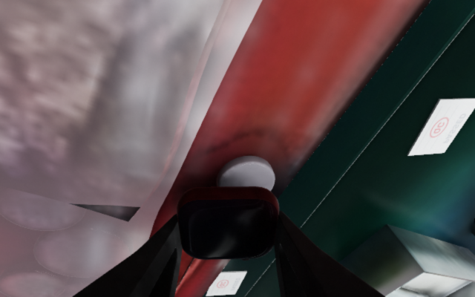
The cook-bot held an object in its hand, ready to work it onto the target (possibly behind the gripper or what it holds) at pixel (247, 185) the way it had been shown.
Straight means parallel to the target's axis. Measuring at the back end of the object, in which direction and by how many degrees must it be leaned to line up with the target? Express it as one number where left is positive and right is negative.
-7°

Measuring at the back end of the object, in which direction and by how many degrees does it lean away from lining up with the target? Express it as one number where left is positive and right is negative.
+7°

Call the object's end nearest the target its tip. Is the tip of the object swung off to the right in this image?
Yes.

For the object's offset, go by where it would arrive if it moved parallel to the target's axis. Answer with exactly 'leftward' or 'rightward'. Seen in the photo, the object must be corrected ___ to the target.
rightward

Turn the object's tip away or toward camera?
toward

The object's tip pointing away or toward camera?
away

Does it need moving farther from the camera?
No.

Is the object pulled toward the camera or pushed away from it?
pushed
